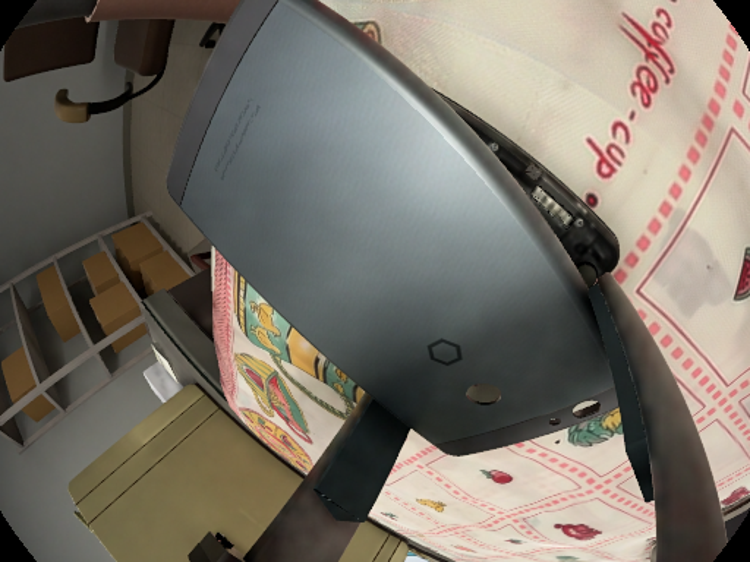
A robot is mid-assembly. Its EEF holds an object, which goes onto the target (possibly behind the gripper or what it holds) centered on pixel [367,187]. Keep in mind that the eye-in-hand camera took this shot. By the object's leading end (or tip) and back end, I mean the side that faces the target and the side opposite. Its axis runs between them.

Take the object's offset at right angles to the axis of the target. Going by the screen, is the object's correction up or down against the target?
The correction is up on the screen.

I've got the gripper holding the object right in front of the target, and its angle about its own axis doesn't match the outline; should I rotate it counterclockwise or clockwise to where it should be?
Rotate it 14° counterclockwise.

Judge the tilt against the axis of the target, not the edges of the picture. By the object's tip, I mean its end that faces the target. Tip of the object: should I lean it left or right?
Right.

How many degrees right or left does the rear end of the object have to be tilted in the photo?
8° left.

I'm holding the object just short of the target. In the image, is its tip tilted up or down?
Up

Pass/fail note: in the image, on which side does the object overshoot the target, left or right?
Right

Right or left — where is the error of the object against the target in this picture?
Right
